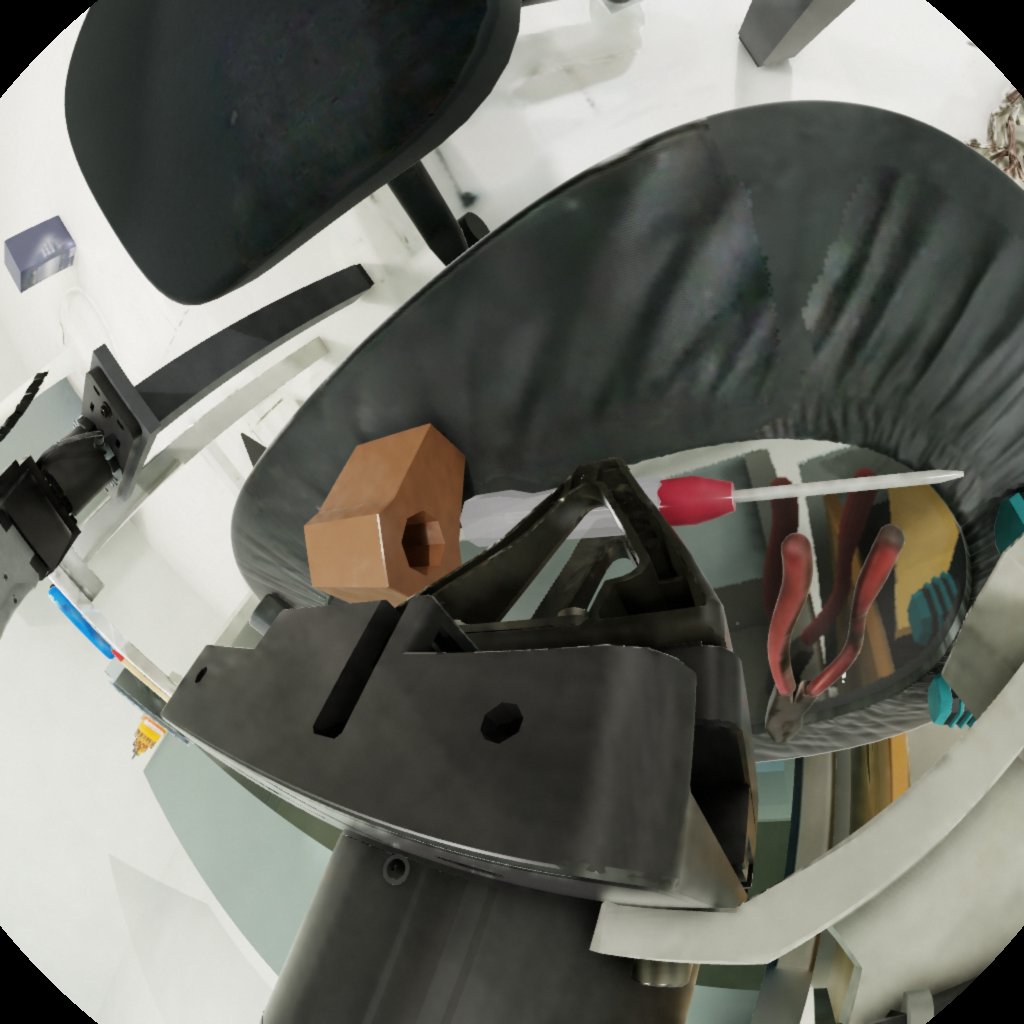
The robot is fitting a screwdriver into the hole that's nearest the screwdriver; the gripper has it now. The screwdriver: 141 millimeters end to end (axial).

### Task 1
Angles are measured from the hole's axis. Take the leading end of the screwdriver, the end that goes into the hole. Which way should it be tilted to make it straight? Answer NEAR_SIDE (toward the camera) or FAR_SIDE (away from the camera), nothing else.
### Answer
NEAR_SIDE
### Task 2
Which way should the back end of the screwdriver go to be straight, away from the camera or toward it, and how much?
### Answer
Away from the camera, 6 degrees.
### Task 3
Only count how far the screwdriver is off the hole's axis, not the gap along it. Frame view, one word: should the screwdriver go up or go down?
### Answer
down
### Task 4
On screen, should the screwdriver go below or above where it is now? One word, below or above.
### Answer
below
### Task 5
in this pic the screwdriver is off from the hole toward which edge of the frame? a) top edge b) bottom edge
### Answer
a
